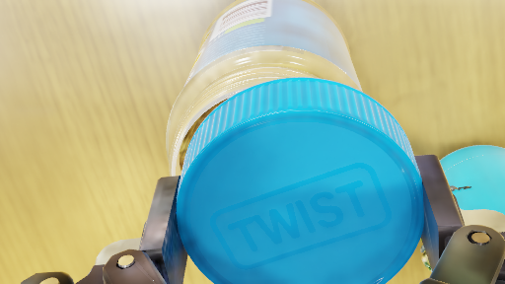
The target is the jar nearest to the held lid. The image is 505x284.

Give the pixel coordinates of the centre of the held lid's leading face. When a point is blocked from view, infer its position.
(297, 183)
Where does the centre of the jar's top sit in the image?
(270, 179)
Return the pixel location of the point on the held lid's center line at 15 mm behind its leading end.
(299, 212)
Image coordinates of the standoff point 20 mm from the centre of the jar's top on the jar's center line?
(269, 212)
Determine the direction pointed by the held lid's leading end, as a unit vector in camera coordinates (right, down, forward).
[0.03, -0.50, 0.87]
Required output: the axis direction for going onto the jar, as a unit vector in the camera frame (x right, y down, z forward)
[0.04, -0.42, 0.91]
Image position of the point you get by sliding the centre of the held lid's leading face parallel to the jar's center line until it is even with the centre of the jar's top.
(297, 177)
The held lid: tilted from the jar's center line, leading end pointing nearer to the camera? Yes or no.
yes
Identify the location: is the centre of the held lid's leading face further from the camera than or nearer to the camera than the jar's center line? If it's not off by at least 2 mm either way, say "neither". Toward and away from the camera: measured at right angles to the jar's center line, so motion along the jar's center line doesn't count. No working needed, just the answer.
neither
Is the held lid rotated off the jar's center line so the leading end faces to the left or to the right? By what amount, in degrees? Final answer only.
0°
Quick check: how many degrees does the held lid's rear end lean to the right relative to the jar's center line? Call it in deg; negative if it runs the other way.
0
